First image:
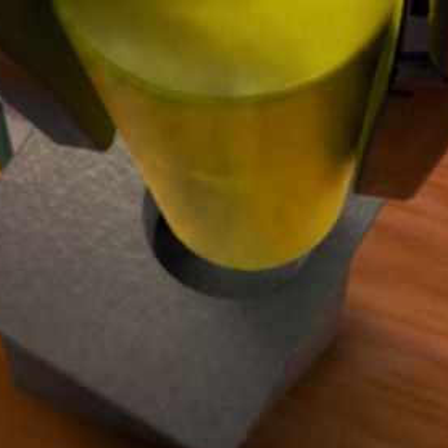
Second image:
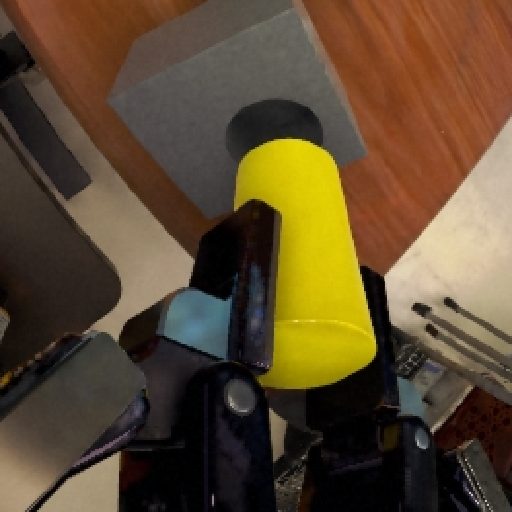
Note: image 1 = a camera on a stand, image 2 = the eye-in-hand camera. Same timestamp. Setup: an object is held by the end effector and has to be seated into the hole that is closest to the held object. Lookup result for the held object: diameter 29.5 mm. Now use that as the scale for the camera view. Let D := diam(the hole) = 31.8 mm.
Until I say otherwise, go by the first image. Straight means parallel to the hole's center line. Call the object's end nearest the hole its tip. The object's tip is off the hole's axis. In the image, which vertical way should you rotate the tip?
Up
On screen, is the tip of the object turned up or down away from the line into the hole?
down
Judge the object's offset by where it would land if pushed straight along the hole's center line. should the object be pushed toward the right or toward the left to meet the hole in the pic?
toward the left
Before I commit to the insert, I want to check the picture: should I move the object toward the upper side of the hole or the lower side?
Move it toward the lower side in the picture.
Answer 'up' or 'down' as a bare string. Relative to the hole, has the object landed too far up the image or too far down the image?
up
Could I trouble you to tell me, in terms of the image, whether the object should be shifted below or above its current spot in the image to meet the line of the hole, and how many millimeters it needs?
Below, 1 mm
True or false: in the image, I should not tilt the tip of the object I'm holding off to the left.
False
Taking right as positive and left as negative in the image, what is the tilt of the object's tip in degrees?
5.2°
